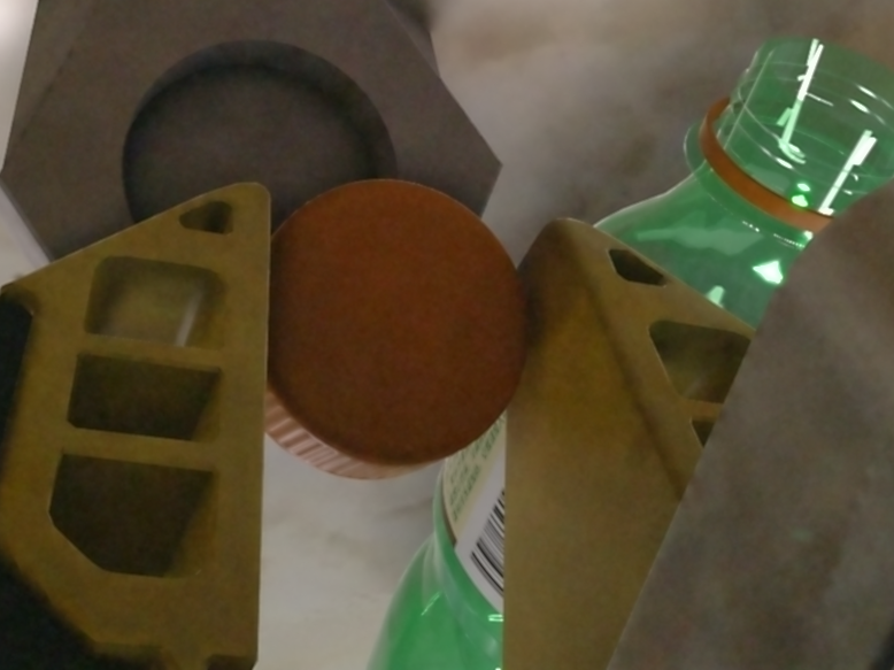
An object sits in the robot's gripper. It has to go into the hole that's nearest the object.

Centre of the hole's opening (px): [263, 170]
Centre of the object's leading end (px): [364, 338]
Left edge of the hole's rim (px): [121, 159]
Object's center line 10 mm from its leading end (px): [389, 320]
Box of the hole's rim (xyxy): [122, 39, 397, 309]
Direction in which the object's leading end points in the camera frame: [-0.24, 0.33, 0.91]
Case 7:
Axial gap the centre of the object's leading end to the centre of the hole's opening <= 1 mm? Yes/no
Yes
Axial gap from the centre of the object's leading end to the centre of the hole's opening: 0.8 mm
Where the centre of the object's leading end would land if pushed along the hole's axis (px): [362, 339]
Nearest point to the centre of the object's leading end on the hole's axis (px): [265, 168]
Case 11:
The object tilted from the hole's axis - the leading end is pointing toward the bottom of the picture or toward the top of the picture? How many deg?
0°
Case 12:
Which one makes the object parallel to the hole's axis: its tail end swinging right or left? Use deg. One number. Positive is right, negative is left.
1
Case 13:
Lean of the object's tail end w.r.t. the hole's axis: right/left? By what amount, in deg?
1° left
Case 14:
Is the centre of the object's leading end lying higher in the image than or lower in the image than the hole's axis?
Lower
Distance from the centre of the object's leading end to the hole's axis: 21.8 mm
